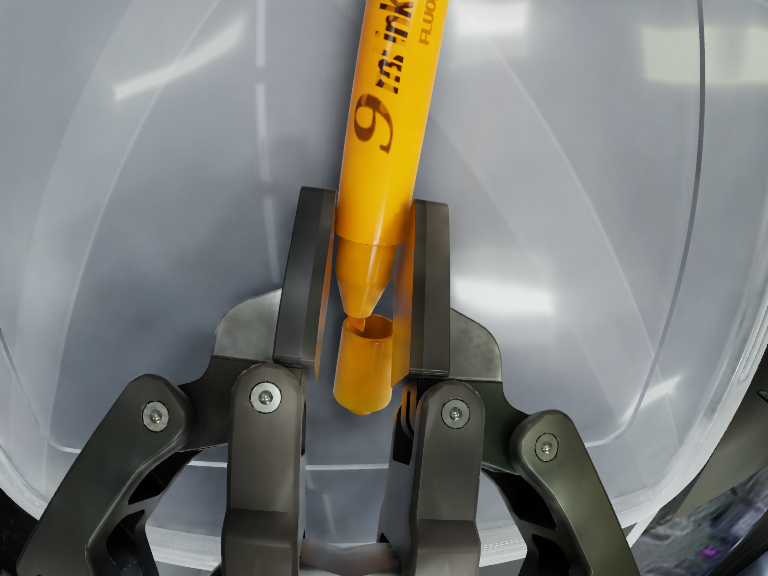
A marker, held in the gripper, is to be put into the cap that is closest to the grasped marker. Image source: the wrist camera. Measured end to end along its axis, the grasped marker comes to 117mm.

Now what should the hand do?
Shift the marker 4 mm right and 6 mm farther from the camera. Then push it straight in.
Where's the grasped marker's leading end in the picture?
[357, 329]
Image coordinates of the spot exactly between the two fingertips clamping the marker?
[370, 218]
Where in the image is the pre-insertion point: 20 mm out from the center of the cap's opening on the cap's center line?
[379, 259]
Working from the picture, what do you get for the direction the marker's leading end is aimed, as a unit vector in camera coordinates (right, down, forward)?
[-0.16, 0.90, 0.40]
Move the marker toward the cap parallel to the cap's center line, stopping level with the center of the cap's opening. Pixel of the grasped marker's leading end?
[356, 336]
